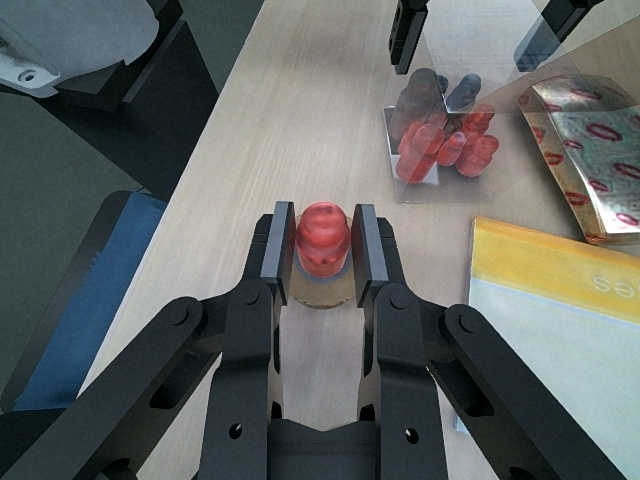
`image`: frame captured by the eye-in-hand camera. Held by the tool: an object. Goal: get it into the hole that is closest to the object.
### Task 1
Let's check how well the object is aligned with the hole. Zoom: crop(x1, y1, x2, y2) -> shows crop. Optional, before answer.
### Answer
crop(260, 230, 370, 340)
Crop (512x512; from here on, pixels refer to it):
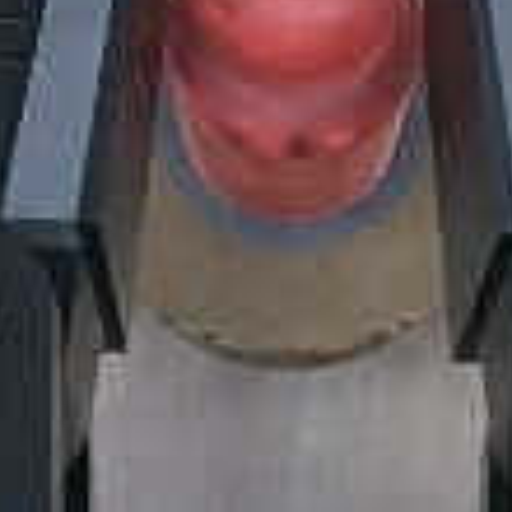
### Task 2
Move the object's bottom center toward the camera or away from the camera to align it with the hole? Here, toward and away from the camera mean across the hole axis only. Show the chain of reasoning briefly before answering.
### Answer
Bottom at x=290, y=118, hole at x=291, y=112
Gap along the axis ≈ 2.6 mm
Pushed straight in, it lands at x=290, y=123
Its miss has a component of 11.8 px toward the camera
Scale that way ≈ 7.0 px/mm
Offset = 11.8 / 7.0 = 1.7 mm
Answer: Away
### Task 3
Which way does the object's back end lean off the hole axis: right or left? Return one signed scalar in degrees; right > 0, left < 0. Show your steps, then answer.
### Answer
Bottom at x=290, y=118
30 mm back along its center line: x=293, y=38
If it were straight, that would be at x=291, y=40
The difference has a component of 1.6 px right
At about 9.16 px/mm, that's 1.6 / 9.16 = 0.2 mm
Its back end leans asin(0.2 / 30) = 0° that way
Answer: 0
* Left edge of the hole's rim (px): x=179, y=109
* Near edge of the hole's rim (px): x=288, y=223
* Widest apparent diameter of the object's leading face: 214 px
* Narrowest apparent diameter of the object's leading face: 204 px
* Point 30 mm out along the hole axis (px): x=293, y=34
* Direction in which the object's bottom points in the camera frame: [0.00, 0.35, 0.94]
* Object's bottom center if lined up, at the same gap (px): x=291, y=106
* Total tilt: 0 degrees
